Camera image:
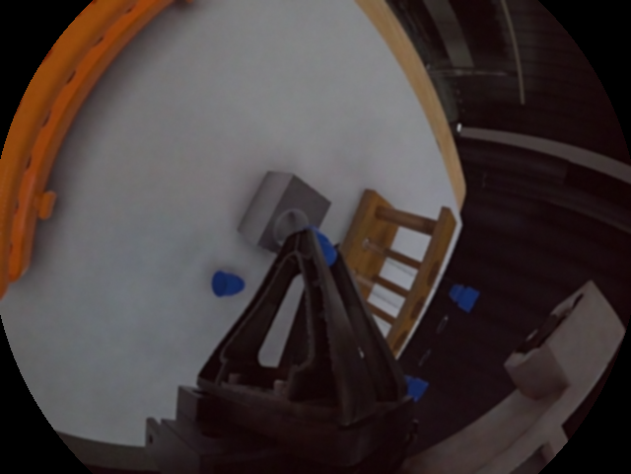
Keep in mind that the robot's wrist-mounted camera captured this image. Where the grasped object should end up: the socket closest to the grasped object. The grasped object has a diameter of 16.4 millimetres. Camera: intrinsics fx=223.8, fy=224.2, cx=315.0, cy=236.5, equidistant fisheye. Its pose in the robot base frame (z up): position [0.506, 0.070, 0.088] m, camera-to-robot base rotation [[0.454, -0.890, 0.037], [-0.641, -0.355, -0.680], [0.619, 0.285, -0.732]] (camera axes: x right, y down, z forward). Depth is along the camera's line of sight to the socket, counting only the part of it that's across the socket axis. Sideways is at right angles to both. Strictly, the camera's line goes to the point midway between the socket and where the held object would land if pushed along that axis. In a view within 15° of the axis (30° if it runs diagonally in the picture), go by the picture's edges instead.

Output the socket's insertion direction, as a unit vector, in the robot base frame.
[0.00, 0.00, -1.00]
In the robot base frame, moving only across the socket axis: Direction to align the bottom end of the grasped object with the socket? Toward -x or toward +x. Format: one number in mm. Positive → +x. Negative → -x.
1.8
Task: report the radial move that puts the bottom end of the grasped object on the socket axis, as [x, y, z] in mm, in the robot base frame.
[1.8, 0.3, 0.0]
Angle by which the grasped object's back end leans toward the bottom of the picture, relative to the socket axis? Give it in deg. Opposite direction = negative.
8
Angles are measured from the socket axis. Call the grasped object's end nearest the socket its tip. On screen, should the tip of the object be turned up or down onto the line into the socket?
down
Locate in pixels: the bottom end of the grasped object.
[306, 240]
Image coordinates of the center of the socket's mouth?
[291, 229]
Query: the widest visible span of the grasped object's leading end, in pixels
32
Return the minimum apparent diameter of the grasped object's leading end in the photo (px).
24
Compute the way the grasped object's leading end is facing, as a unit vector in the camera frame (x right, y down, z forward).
[-0.54, -0.40, 0.74]
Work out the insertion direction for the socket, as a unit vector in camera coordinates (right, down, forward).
[-0.62, -0.28, 0.73]
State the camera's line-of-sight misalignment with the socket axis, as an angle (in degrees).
37
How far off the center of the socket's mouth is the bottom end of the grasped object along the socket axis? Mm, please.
15.1 mm
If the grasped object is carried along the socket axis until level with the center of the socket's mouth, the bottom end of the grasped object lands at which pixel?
[290, 232]
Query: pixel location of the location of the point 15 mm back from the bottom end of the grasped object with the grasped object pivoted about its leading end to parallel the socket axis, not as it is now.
[326, 250]
